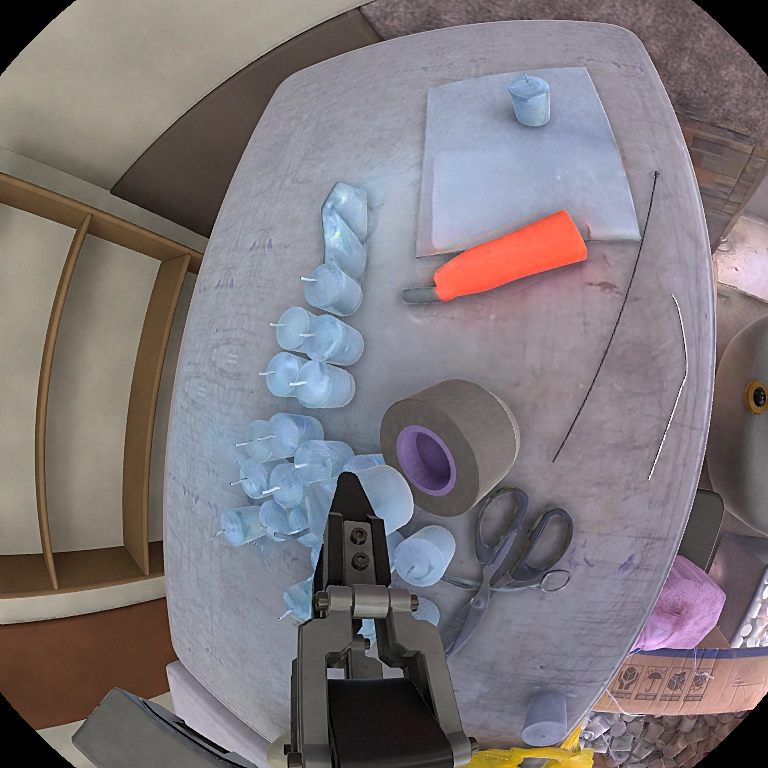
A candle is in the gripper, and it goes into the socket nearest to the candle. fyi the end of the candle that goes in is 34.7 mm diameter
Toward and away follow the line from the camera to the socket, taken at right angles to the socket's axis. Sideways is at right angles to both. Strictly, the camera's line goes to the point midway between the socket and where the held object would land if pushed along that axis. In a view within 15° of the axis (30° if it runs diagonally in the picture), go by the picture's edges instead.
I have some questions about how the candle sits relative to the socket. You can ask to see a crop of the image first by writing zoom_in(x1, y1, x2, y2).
zoom_in(260, 370, 520, 630)
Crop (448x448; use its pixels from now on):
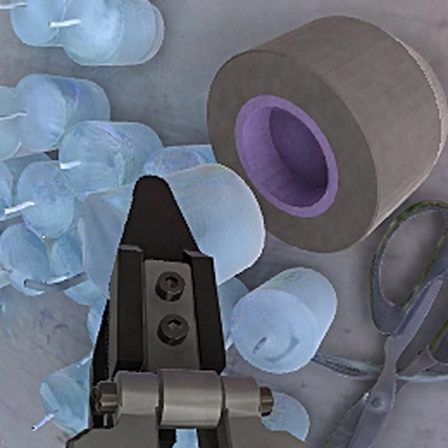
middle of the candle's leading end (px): (228, 214)
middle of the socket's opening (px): (283, 158)
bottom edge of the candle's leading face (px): (253, 263)
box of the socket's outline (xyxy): [242, 106, 328, 207]
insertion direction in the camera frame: [0.72, -0.28, 0.63]
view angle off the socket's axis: 51°
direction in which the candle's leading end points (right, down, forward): [0.76, -0.13, 0.64]
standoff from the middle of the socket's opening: 24.4 mm
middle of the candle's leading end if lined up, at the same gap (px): (228, 193)
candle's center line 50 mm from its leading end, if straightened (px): (89, 299)
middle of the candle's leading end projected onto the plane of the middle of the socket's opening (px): (281, 178)

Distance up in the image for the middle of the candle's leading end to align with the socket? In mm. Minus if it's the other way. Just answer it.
5.3

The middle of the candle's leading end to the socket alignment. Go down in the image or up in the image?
up

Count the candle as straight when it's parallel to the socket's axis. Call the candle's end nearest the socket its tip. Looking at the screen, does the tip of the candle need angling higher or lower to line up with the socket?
Higher

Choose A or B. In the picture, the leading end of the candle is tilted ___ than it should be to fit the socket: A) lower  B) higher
A

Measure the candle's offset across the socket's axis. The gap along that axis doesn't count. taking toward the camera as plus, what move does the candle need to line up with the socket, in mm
+6.4 mm
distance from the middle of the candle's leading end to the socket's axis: 8.3 mm
